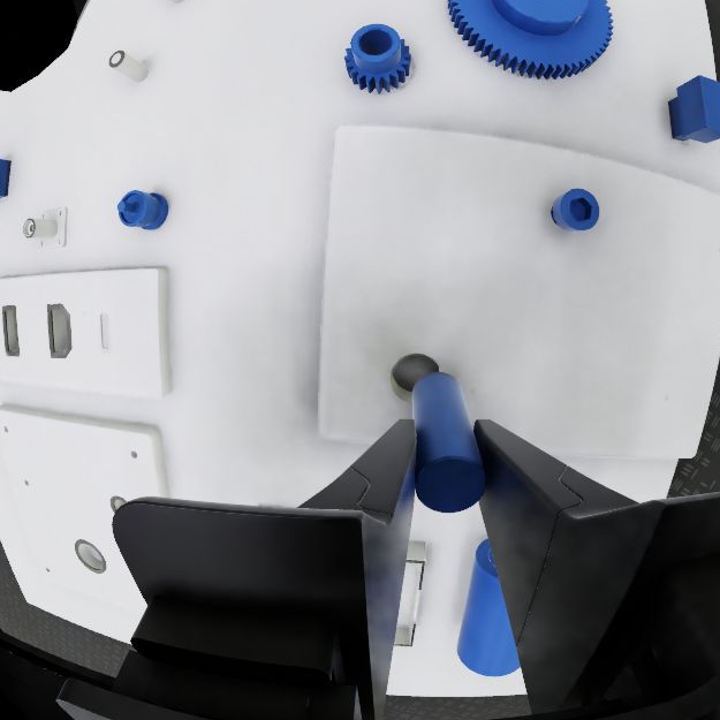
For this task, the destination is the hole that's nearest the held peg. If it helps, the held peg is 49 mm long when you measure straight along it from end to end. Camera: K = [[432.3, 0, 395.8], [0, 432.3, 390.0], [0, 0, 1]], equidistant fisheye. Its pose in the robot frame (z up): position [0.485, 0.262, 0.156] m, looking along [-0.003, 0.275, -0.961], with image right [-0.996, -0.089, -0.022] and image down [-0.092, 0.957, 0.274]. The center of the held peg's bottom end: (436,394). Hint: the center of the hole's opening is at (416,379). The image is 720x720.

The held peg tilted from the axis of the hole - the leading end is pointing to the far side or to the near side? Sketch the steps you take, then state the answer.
Leading end at (436,394)
30 mm back along its center line: (444,443)
If it were straight, that would be at (444,427)
The difference has a component of 15.3 px to the far side
At about 3.61 px/mm, that's 15.3 / 3.61 = 4.2 mm
Its rear end leans asin(4.2 / 30) = 8° that way, so its leading end points to the near side
Answer: near side

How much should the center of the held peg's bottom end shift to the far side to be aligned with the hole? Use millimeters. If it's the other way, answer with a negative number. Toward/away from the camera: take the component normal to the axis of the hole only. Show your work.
Leading end at (436,394), hole at (416,379)
Gap along the axis ≈ 4.2 mm
Pushed straight in, it lands at (436,390)
Its miss has a component of 15.0 px to the far side
Scale that way ≈ 2.95 px/mm
Offset = 15.0 / 2.95 = 5.1 mm
Answer: -5.1

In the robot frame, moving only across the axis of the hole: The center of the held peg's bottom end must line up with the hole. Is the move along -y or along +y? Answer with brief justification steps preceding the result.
Move right ≈ -5.7 mm, along [-0.96, -0.27, 0.00]
Move to the far side ≈ -5.1 mm, along [-0.27, 0.96, 0.00]
y: -5.7 × -0.27 + -5.1 × 0.96 = -3.4 mm
Answer: -y

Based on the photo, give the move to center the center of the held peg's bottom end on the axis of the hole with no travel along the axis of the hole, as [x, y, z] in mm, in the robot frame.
[6.9, -3.4, 0.0]

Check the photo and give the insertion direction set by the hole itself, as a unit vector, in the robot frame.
[0.00, 0.00, -1.00]

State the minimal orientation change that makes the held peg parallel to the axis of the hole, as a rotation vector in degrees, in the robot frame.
[8, 1, 0]
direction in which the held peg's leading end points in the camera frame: [0.02, -0.41, 0.91]
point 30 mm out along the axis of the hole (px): (419,407)
